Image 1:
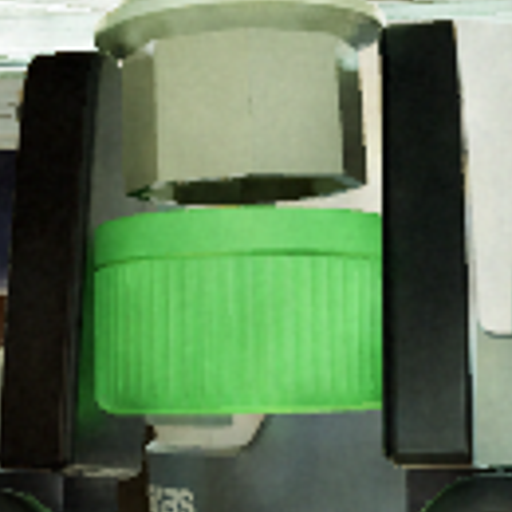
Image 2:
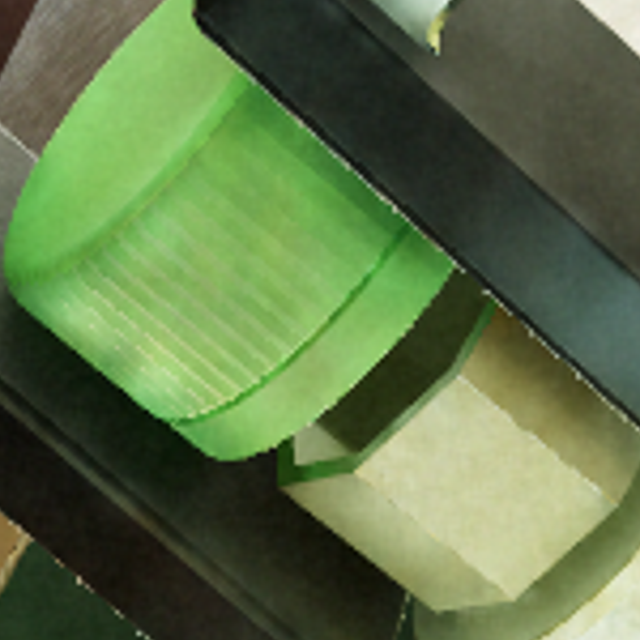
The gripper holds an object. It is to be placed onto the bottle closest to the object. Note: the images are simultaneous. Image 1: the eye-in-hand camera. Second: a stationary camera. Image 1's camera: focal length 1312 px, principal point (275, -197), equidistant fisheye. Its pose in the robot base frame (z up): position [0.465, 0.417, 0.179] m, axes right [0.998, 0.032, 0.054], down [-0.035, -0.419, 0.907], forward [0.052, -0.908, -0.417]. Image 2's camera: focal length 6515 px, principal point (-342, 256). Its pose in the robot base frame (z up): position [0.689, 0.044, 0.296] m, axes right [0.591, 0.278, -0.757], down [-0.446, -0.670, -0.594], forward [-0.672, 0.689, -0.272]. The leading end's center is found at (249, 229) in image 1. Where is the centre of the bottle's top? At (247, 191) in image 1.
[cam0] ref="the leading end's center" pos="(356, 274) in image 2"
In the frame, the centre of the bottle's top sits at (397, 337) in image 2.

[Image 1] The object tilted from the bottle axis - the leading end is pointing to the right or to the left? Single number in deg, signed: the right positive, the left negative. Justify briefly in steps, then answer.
Leading end at (249, 229)
10 mm back along its center line: (251, 345)
If it were straight, that would be at (255, 345)
The difference has a component of 3.3 px to the left
At about 12.0 px/mm, that's 3.3 / 12.0 = 0.3 mm
Its back end leans asin(0.3 / 10) = 2° that way, so its leading end points to the right
Answer: 2
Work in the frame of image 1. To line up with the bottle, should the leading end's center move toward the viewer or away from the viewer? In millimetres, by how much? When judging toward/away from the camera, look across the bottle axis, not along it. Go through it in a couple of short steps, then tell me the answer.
Image 1: leading end at (249, 229), bottle at (247, 191)
Image 2: leading end at (356, 274), bottle at (397, 337)
Let g be the gap along the axis, d the offset away from image 1's camera, and s the offset to the right in image 1
s ≈ 0.0 mm
In image 1 it looks 3.3 mm out along the axis: 0.99 g + 0.13 d = 3.3
In image 2 it looks -1.3 mm across the axis (down is positive): 0.64 d - 0.77 s = -1.3
Solving: g = 3.6 mm, d = -2.0 mm
Answer: away, 2.0 mm
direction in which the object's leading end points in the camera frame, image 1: [-0.03, -0.89, 0.45]
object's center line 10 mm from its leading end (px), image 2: (223, 165)
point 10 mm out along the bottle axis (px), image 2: (266, 230)
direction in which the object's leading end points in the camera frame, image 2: [0.76, 0.60, 0.23]
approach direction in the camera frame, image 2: [0.76, 0.59, 0.27]
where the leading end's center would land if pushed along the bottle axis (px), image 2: (403, 312)
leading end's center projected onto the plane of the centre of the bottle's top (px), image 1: (246, 188)
